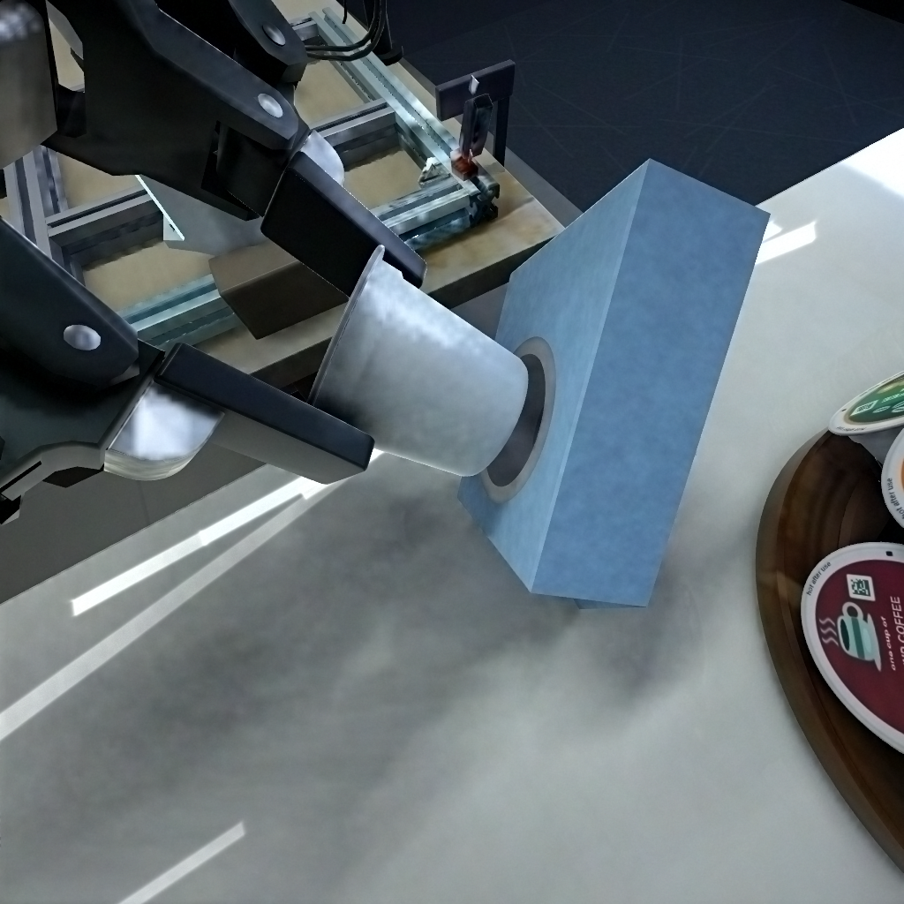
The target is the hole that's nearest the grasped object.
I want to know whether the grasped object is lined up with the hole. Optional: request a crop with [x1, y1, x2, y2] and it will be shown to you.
[230, 250, 620, 640]
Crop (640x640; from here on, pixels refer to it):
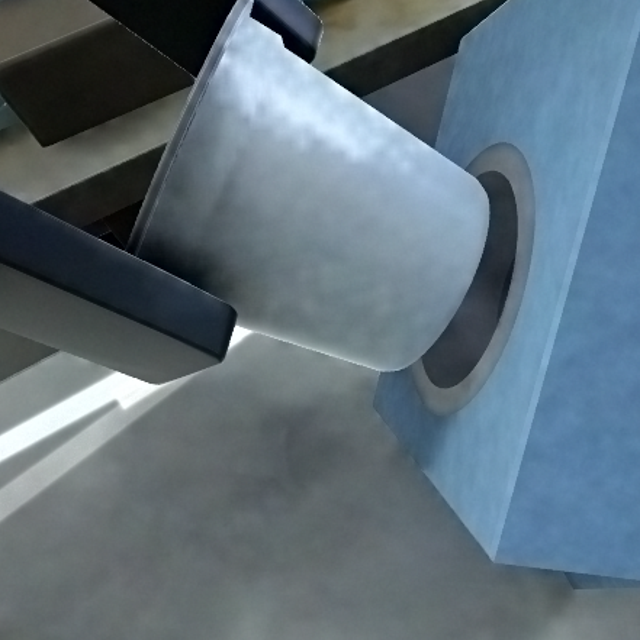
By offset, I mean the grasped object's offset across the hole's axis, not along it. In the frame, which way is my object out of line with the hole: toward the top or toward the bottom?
bottom
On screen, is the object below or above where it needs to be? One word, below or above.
below
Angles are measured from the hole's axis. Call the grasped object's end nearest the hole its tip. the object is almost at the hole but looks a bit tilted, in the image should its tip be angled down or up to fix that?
its tip should be angled up.
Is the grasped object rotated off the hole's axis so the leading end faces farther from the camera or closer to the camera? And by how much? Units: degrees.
Farther, 3 deg
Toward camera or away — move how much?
3 mm away from the camera.
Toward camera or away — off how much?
3 mm toward the camera.
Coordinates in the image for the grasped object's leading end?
(428, 277)
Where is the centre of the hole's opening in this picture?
(460, 280)
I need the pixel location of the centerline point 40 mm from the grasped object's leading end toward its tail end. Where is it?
(207, 169)
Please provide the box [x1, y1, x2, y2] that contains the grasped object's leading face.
[376, 182, 493, 374]
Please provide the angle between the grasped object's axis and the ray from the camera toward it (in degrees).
69 deg
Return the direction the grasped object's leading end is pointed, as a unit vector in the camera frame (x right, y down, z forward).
[0.87, 0.38, 0.30]
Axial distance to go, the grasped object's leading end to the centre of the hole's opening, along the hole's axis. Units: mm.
7 mm
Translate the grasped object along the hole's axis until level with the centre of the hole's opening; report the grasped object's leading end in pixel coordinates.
(466, 286)
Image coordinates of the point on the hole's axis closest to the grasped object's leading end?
(423, 271)
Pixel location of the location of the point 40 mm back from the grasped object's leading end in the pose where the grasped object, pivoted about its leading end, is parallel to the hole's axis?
(191, 221)
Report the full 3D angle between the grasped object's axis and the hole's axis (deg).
12 deg
